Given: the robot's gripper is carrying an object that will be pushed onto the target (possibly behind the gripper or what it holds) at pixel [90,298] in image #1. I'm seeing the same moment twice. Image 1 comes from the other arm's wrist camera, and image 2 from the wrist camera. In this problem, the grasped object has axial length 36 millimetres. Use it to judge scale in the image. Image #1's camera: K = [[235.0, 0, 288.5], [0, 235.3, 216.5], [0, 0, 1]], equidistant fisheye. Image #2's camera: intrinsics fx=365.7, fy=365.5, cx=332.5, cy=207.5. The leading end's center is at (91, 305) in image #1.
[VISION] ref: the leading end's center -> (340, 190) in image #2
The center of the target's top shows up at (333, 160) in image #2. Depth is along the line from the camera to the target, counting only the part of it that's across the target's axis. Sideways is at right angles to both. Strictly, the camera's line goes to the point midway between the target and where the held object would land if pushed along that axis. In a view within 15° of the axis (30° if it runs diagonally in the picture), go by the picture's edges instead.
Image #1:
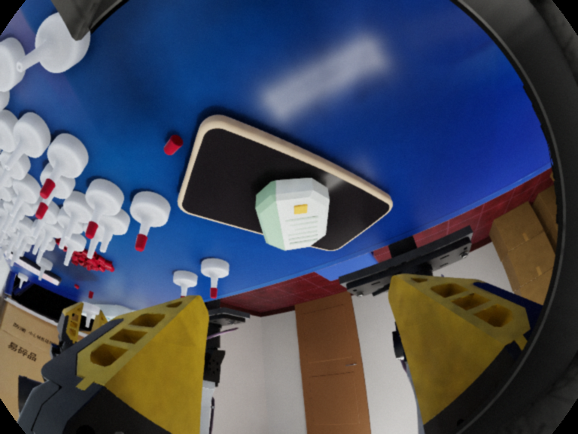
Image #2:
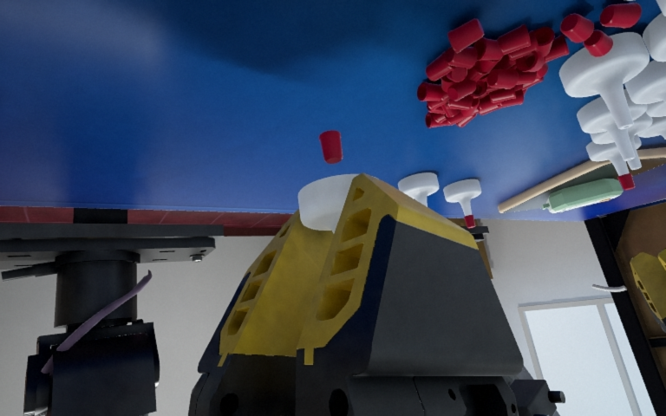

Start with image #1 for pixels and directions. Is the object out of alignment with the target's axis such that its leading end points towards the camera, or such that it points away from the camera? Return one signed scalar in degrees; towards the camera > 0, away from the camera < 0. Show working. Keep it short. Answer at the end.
If it were straight, the object would be seen about 82° from end-on
It's seen about 83° from end-on
Its rear end leans 83 - 82 = 1° away from the camera, so its leading end points towards the camera
Final answer: +1
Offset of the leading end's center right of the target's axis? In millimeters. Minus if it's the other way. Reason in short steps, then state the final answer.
Leading end at (91, 305), target at (90, 298)
Gap along the axis ≈ 10.7 mm
Pushed straight on, it lands at (92, 298)
Its miss has a component of 2.2 px right
Scale that way ≈ 0.6 px/mm
Offset = 2.2 / 0.6 = 3.7 mm
Final answer: +3.7
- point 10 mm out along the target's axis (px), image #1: (88, 304)
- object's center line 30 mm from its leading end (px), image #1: (87, 323)
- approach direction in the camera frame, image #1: [-0.08, -0.81, 0.58]
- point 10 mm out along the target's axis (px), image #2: (337, 185)
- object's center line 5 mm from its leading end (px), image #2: (341, 203)
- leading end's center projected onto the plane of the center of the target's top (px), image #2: (335, 164)
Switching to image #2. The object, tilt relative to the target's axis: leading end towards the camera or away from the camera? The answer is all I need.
away
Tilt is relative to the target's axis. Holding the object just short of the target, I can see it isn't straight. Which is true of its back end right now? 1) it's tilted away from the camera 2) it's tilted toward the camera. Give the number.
2
